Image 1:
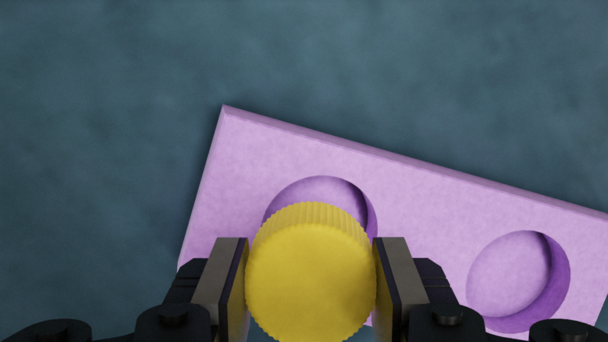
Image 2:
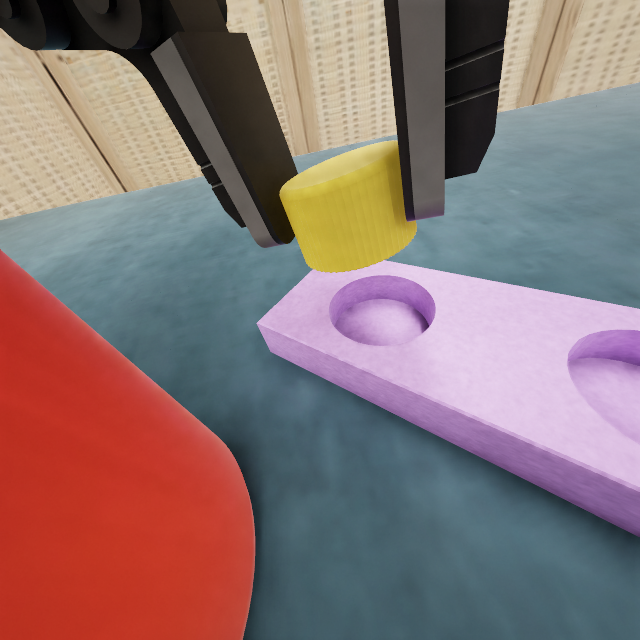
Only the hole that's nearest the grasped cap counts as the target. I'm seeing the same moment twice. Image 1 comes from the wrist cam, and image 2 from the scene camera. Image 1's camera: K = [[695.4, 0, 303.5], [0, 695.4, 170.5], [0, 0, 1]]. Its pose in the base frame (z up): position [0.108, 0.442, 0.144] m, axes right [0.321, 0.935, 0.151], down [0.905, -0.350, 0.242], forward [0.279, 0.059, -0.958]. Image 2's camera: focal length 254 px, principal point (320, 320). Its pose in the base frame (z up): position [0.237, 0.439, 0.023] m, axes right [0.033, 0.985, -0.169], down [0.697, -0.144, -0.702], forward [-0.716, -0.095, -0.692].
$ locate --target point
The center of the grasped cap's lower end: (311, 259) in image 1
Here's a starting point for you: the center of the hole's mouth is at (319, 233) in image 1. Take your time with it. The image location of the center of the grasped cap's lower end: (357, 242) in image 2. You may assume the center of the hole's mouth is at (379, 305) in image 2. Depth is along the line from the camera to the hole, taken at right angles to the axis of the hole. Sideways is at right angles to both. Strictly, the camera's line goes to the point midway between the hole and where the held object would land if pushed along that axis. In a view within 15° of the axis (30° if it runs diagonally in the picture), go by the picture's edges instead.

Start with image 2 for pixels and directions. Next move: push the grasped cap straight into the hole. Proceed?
No. Tilt the grasped cap's rear end 10° right and 4° to the near side, pivoting on its leading end. Move the grasped cap 0.0054 m right and 0.0019 m to the near side. Then push it straight in.
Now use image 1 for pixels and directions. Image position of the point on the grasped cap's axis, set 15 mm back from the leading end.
(310, 282)
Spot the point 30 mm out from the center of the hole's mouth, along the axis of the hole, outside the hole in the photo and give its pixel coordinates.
(342, 275)
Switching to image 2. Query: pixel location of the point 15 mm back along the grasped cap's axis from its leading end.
(342, 182)
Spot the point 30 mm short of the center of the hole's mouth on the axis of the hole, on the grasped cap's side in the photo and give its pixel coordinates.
(378, 210)
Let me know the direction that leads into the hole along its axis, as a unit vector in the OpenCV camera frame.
[0.17, 0.70, 0.69]
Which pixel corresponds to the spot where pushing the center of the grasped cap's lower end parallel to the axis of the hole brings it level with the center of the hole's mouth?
(362, 302)
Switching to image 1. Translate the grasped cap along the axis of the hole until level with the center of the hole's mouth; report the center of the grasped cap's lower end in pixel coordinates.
(298, 230)
